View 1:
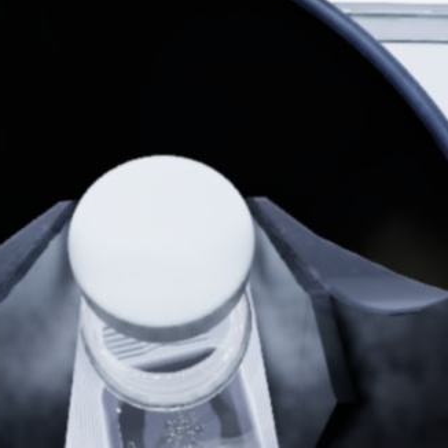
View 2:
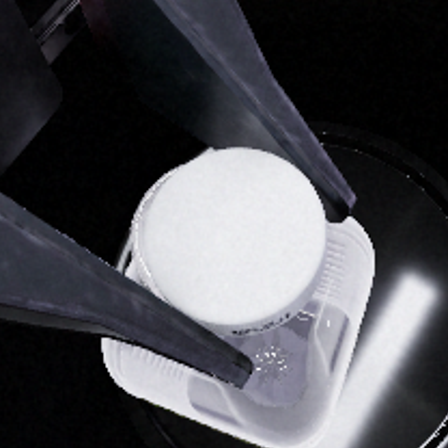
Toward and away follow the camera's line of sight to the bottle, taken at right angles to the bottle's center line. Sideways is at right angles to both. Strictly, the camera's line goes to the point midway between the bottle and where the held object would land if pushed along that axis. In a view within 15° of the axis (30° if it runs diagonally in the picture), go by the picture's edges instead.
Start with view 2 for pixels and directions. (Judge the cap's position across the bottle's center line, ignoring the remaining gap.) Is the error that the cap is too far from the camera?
No
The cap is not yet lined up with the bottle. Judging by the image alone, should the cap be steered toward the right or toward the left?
Toward the left
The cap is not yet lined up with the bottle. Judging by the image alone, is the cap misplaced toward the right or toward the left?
Toward the right
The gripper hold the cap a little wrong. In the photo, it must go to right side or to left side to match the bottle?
Left side
